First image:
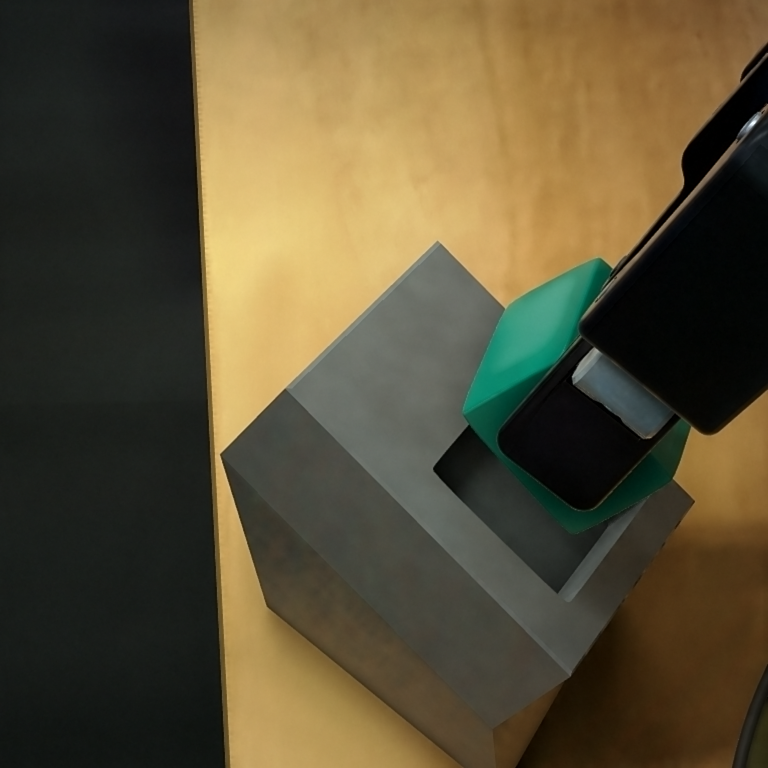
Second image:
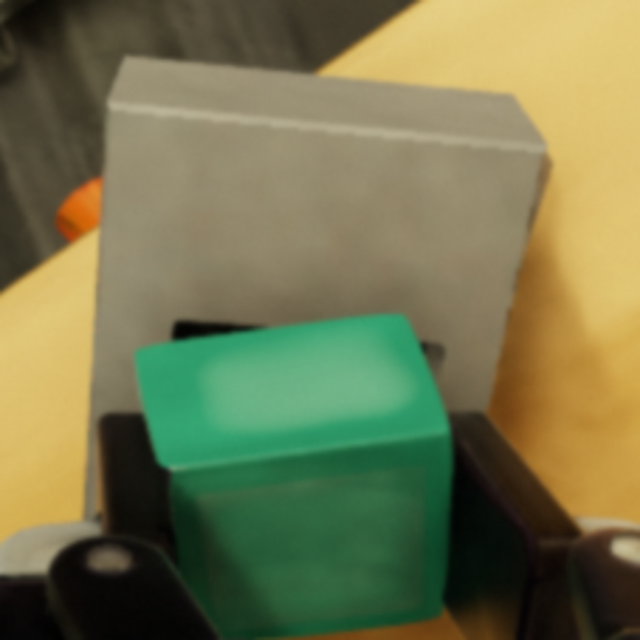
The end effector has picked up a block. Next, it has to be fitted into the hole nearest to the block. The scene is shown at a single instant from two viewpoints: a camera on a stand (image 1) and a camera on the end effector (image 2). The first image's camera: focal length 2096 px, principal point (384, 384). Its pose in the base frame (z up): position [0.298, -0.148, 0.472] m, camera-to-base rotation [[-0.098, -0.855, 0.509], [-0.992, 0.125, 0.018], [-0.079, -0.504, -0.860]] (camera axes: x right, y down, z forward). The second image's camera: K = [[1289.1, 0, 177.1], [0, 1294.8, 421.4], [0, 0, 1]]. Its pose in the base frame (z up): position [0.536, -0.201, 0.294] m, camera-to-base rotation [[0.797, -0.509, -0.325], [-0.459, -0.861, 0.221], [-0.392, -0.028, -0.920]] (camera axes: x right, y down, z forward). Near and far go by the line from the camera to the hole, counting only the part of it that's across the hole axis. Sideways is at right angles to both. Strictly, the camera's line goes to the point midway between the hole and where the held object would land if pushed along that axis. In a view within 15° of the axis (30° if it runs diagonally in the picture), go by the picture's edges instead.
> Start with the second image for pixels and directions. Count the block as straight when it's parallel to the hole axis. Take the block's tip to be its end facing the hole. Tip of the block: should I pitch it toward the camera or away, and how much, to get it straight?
Away, 13°

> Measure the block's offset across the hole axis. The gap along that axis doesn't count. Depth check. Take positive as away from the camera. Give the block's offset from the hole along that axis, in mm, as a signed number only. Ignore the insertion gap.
-10.9

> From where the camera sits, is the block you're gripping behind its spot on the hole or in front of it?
In front

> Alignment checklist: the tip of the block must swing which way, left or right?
right

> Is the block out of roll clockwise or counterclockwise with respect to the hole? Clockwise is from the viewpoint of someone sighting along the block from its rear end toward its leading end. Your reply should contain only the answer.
Counterclockwise

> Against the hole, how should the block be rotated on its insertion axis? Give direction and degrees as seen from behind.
Clockwise 10°
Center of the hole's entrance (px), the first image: (544, 480)
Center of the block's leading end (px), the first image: (537, 419)
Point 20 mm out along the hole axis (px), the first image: (604, 432)
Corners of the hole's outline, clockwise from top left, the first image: (523, 362), (652, 492), (567, 607), (428, 467)
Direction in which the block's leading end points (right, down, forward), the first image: [-0.71, 0.39, 0.58]
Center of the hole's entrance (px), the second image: (293, 442)
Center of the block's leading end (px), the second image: (274, 423)
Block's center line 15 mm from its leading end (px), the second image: (290, 501)
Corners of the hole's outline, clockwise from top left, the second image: (172, 316), (446, 343), (403, 558), (153, 533)
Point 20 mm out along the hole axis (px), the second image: (296, 515)
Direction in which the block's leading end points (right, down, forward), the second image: [-0.07, -0.66, 0.75]
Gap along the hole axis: 13.9 mm
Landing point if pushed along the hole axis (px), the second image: (273, 377)
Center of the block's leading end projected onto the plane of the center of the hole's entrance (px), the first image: (496, 454)
